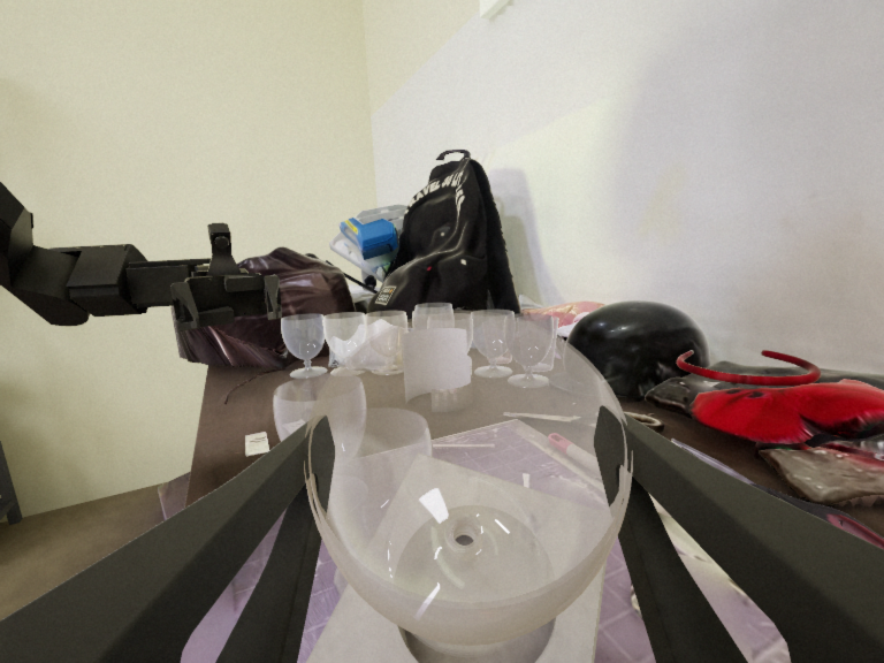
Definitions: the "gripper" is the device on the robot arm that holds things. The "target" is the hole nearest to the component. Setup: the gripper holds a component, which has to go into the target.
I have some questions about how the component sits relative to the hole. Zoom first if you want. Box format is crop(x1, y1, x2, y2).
crop(300, 173, 790, 663)
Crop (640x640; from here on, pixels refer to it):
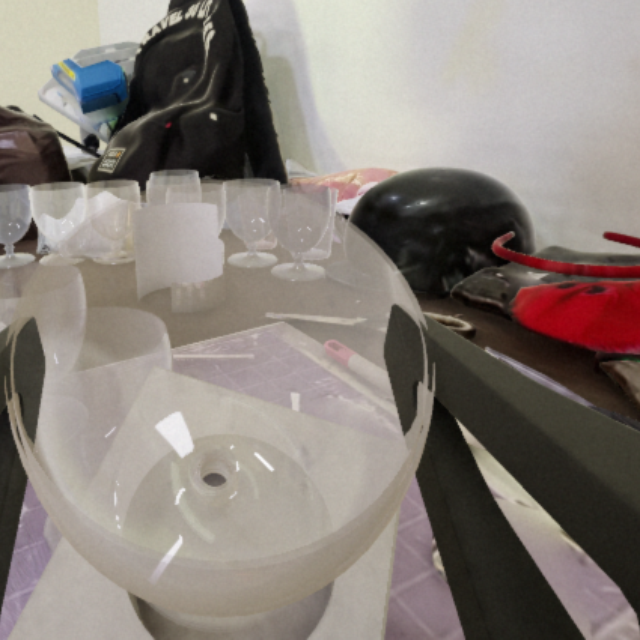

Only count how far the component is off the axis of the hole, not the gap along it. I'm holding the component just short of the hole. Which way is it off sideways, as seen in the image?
Left.

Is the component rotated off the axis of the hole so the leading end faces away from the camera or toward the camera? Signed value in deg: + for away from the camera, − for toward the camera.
8.1

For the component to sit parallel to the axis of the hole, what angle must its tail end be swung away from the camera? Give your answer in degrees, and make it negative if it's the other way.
8.1

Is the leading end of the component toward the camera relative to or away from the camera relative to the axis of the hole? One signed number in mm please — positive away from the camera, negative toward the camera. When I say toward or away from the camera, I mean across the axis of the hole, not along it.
7.1

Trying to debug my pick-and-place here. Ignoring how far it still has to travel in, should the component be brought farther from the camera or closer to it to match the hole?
Closer

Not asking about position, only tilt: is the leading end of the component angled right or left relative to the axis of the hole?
left

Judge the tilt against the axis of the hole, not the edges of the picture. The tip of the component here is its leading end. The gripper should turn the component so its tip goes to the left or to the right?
So the tip goes to the right.

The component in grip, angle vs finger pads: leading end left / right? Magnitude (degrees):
0.6° left

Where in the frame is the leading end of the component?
x=214, y=498

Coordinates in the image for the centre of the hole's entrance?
x=226, y=535

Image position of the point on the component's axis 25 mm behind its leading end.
x=214, y=473

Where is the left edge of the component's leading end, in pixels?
x=108, y=515

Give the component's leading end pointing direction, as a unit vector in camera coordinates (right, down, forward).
[0.04, 0.68, 0.73]

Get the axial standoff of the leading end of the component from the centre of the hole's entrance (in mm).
11.3

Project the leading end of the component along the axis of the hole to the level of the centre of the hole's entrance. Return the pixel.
x=216, y=513
